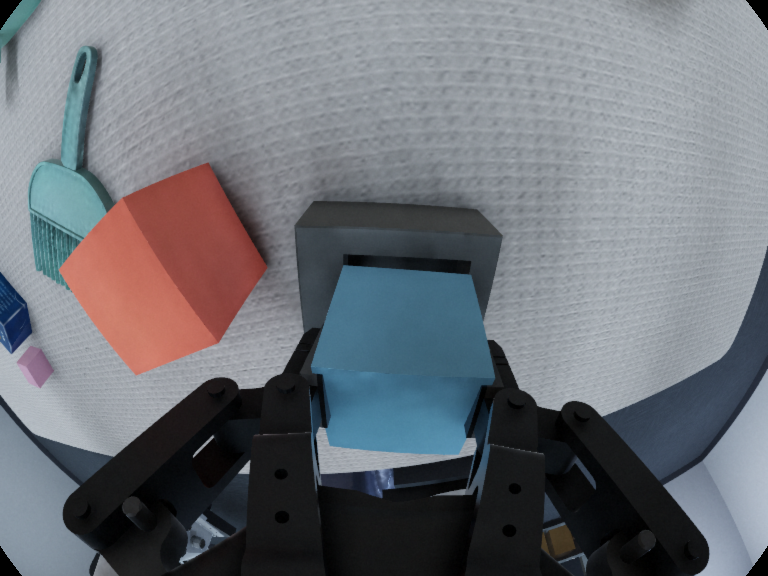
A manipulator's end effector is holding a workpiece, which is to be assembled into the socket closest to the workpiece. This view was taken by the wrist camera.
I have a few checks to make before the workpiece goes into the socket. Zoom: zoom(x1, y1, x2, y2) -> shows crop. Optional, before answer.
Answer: zoom(280, 150, 580, 450)
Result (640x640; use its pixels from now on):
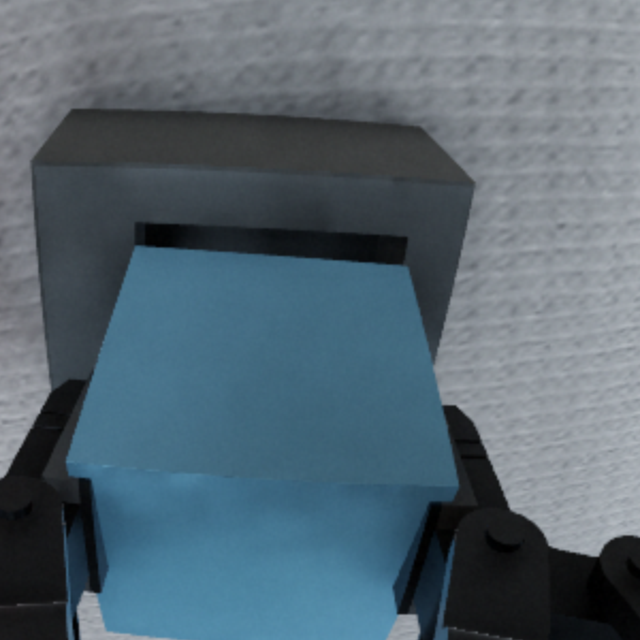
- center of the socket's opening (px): x=263, y=345
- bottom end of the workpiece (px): x=263, y=359
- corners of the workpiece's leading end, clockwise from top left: x=134, y=245, x=408, y=264, x=364, y=448, x=146, y=433
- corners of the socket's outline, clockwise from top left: x=134, y=222, x=409, y=235, x=365, y=443, x=139, y=437
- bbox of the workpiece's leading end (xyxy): [134, 245, 408, 448]
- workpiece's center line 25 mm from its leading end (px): x=258, y=454
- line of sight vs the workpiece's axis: 42°
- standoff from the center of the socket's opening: 6.3 mm
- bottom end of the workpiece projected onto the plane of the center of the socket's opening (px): x=261, y=342
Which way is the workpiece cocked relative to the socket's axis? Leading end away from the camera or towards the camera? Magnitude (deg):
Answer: 6° towards
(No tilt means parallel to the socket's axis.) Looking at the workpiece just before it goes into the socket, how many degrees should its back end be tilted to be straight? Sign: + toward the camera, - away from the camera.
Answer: +6°
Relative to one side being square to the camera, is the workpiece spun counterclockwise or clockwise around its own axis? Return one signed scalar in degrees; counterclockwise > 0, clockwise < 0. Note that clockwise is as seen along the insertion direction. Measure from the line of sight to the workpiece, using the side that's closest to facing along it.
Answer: -2
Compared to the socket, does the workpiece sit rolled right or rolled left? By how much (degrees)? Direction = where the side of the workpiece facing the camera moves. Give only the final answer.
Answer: 1° left
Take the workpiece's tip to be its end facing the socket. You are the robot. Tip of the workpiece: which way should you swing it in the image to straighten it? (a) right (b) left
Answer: b
